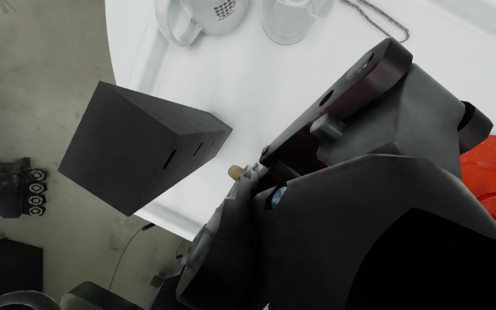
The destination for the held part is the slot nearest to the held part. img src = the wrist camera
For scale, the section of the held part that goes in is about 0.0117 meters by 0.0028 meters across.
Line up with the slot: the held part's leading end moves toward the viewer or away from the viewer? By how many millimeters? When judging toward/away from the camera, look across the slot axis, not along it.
Hard to tell from this view: probably between 1.0 mm toward and 14.0 mm away. A closer look or another angle would help.

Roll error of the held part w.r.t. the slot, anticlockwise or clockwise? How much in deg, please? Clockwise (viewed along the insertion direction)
Unclear from this view: somewhere between 40° clockwise and 9° clockwise. I'd look again from closer, or from another side.
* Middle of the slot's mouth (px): [198, 148]
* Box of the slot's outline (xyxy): [192, 141, 203, 156]
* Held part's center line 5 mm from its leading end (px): [234, 171]
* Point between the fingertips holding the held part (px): [251, 182]
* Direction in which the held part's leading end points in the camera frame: [-0.81, -0.58, -0.06]
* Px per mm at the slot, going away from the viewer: 0.3
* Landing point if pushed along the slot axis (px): [198, 147]
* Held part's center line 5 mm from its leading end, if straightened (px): [234, 171]
